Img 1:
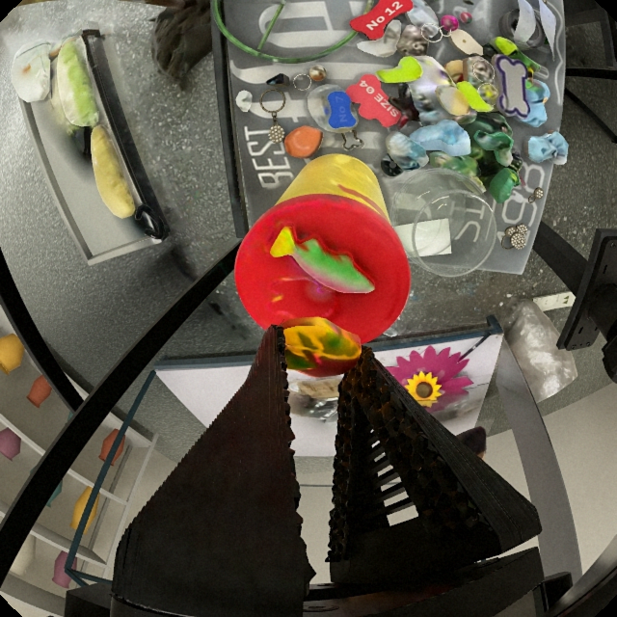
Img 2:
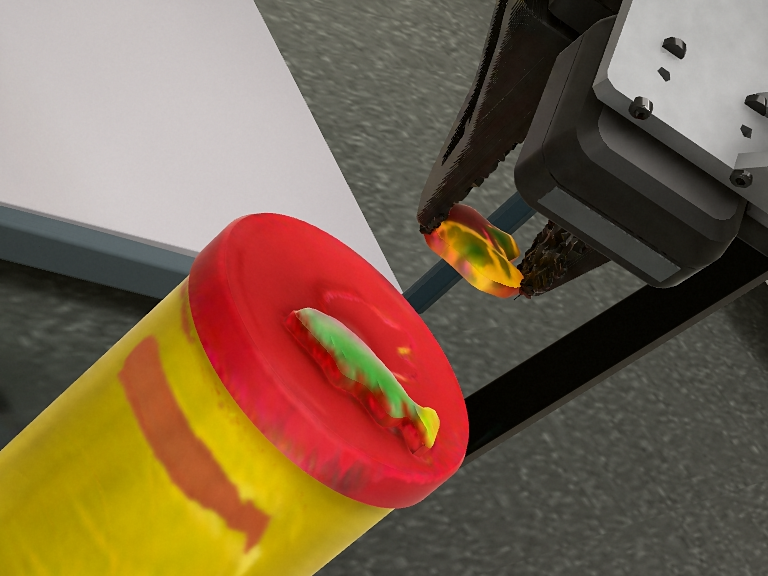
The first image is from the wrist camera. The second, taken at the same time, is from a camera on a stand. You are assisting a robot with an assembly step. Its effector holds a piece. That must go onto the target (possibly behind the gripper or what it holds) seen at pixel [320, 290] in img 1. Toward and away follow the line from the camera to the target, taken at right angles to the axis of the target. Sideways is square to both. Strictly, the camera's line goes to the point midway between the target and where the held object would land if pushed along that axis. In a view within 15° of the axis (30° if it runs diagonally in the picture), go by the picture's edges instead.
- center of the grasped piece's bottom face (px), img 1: (314, 344)
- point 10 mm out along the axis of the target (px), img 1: (318, 302)
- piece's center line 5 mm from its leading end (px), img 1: (314, 355)
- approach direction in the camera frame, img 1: [0.12, -0.62, 0.77]
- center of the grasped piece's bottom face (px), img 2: (469, 254)
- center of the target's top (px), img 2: (350, 340)
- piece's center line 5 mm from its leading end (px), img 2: (482, 241)
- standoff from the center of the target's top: 43.9 mm
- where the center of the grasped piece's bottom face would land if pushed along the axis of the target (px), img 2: (351, 359)
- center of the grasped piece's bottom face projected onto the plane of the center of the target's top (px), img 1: (324, 277)

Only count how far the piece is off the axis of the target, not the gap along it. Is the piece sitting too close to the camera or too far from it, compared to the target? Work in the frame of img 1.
Too close

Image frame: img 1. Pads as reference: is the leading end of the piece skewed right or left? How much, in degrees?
4° right

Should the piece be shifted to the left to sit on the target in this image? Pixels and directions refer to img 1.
Yes

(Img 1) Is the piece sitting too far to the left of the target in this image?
No

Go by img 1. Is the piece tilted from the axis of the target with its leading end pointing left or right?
left

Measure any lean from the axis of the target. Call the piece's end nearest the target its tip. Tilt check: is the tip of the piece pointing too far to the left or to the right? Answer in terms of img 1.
left
